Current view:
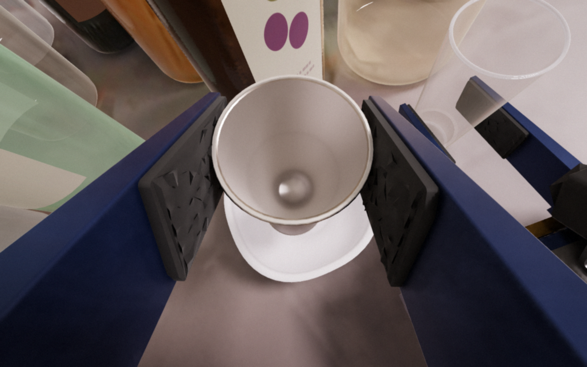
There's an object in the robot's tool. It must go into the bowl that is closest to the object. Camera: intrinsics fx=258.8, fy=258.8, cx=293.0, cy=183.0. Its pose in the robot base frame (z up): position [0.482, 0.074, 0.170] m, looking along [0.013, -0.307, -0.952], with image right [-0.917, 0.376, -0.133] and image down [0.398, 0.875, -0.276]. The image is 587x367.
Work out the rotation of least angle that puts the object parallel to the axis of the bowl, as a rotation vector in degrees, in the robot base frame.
[4, 7, 0]

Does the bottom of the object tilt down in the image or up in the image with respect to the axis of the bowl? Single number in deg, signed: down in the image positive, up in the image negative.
-1.4

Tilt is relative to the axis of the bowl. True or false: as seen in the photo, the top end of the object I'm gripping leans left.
False

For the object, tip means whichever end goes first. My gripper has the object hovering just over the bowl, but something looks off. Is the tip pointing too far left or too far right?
Too far left.

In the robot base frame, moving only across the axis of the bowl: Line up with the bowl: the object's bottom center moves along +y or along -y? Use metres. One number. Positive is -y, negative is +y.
+0.0079

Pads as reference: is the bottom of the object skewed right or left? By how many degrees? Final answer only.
left, 0.7 degrees

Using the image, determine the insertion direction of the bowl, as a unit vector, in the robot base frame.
[0.00, 0.00, -1.00]

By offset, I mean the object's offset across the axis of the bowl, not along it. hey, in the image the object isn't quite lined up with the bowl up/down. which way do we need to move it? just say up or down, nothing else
up

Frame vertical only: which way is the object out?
Toward the bottom
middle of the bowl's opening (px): [297, 199]
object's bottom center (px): [293, 205]
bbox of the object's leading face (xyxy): [263, 177, 322, 235]
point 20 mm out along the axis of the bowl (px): [293, 191]
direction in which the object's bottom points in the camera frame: [-0.01, 0.26, 0.97]

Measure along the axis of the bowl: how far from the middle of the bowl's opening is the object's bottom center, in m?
Can't tell exactly from nearly end-on: roughly 0.0100 to 0.0290 m. A look from the side would settle it.
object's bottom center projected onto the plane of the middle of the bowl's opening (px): [297, 211]
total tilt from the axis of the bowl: 8.3 degrees
